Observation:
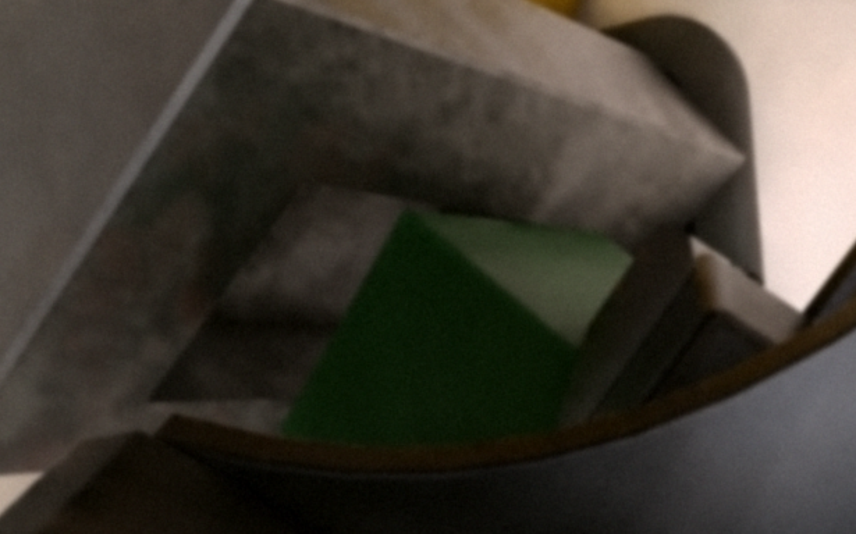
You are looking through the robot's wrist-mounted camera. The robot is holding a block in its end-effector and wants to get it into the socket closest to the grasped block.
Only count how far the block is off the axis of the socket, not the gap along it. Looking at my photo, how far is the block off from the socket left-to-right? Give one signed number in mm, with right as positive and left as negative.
+6.3 mm
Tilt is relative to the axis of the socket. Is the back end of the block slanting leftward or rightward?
It slants rightward.
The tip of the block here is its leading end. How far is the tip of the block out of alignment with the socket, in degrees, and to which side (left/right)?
9 degrees, left
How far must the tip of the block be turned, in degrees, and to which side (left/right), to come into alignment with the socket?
9 degrees, right
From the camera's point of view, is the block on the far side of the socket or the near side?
The near side
